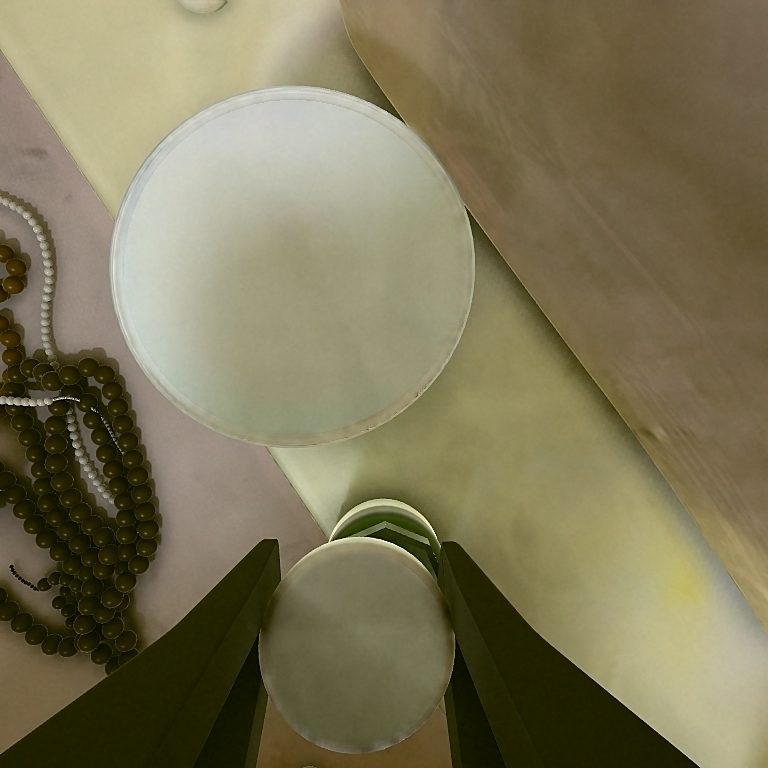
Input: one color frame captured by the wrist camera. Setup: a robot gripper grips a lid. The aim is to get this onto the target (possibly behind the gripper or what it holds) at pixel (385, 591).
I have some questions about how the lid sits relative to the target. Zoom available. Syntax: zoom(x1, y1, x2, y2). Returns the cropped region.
zoom(240, 468, 540, 768)
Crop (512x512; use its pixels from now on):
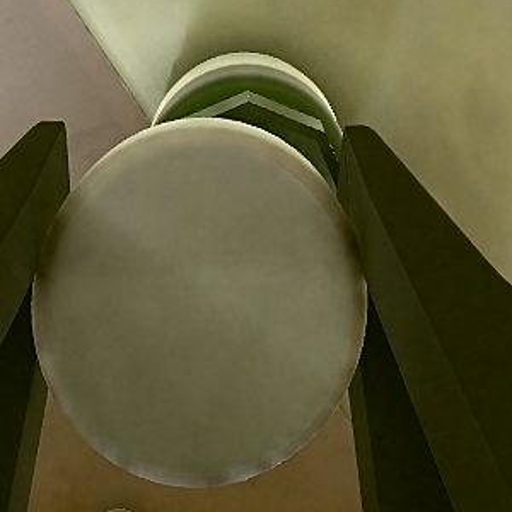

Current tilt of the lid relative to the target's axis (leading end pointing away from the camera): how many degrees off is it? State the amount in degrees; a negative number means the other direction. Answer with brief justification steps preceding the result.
Leading end at (202, 279)
10 mm back along its center line: (199, 307)
If it were straight, that would be at (199, 325)
The difference has a component of 17.5 px toward the camera
At about 10.82 px/mm, that's 17.5 / 10.82 = 1.6 mm
Its tail end leans asin(1.6 / 10) = 9° that way, so its leading end points away from the camera
Answer: 9

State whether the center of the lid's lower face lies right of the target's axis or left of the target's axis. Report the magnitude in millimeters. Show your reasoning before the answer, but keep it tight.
Leading end at (202, 279), target at (249, 210)
Gap along the axis ≈ 21.1 mm
Pushed straight on, it lands at (205, 208)
Its miss has a component of 43.3 px left
Scale that way ≈ 7.88 px/mm
Offset = 43.3 / 7.88 = 5.5 mm
Answer: 5.5 mm left

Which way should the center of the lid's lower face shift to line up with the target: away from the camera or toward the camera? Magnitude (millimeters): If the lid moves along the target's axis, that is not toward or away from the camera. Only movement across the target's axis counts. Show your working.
Leading end at (202, 279), target at (249, 210)
Gap along the axis ≈ 21.1 mm
Pushed straight on, it lands at (205, 208)
Its miss has a component of 3.5 px toward the camera
Scale that way ≈ 7.95 px/mm
Offset = 3.5 / 7.95 = 0.4 mm
Answer: 0.4 mm away
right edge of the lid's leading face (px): (358, 275)
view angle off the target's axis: 20°
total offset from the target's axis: 5.5 mm
